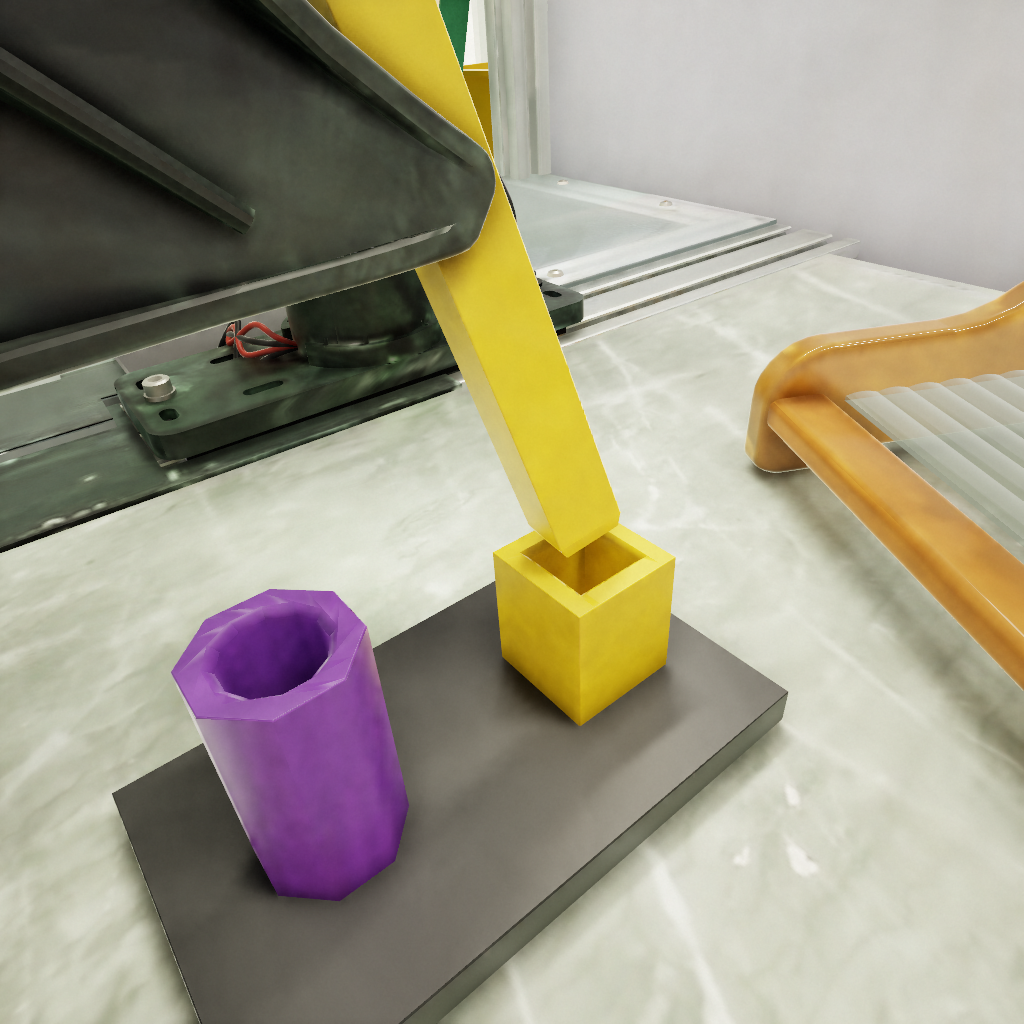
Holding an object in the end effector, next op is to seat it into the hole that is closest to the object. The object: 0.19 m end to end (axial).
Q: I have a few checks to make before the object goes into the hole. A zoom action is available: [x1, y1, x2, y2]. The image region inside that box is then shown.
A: [370, 260, 780, 670]
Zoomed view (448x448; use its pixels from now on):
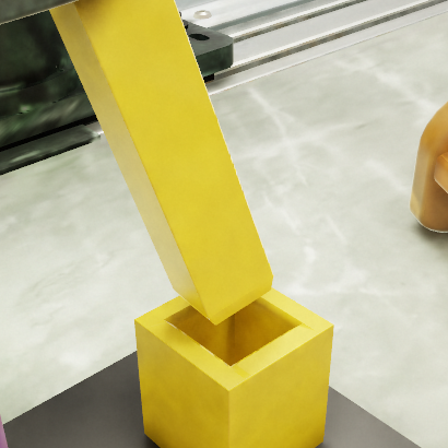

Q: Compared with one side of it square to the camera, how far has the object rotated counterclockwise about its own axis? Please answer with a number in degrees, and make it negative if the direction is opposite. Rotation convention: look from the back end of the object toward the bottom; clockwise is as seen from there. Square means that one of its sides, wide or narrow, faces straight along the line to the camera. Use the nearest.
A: +18.9

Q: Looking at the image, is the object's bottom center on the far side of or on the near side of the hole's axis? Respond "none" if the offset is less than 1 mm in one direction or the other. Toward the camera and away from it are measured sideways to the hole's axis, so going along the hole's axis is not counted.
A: far side

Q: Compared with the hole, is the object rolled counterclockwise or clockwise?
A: clockwise

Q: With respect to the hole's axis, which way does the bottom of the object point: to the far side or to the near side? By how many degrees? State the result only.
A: near side, 1.4°

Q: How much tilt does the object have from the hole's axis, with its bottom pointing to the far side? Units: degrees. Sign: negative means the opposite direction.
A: -1.4
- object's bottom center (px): x=227, y=295
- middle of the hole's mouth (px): x=232, y=321
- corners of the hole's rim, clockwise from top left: x=167, y=319, x=234, y=282, x=299, y=323, x=230, y=365
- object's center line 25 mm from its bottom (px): x=180, y=178
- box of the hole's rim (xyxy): [167, 282, 299, 365]
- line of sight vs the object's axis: 56.6°
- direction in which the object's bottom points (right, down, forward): [0.36, 0.79, 0.50]
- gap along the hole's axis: 4.5 mm
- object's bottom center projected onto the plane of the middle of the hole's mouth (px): x=227, y=315
